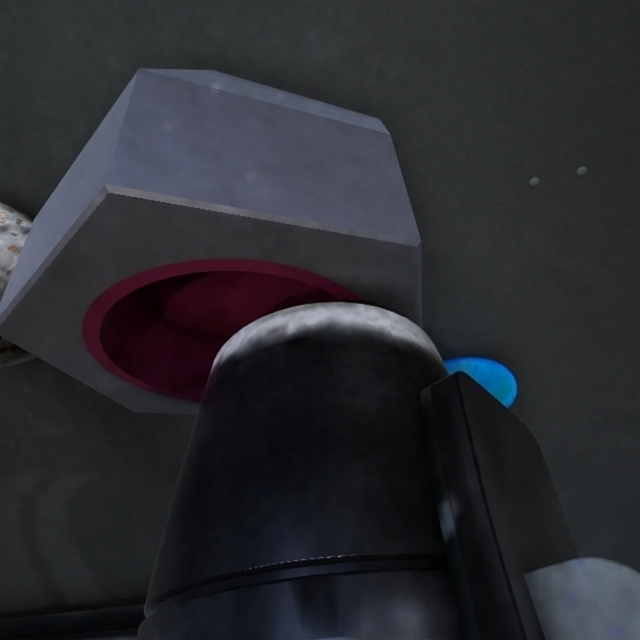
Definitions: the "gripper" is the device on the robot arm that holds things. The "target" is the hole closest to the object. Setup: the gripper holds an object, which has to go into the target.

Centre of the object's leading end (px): (326, 379)
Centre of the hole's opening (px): (238, 351)
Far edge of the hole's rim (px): (249, 399)
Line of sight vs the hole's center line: 61 degrees
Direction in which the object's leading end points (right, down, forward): [-0.05, -0.73, 0.68]
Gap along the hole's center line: 8 mm
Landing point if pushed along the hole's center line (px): (323, 348)
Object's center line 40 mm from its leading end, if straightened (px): (346, 591)

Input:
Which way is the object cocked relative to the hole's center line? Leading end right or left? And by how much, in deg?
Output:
Right, 2 degrees

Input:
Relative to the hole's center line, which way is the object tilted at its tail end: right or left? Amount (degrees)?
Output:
Left, 2 degrees

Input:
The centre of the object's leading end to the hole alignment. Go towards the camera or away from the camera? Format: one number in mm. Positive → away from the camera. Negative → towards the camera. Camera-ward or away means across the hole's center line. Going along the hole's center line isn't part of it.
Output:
0

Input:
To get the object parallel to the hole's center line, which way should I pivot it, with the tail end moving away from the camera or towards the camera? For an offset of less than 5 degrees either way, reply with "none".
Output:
Away

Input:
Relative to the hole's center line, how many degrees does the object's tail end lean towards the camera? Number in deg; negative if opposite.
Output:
10
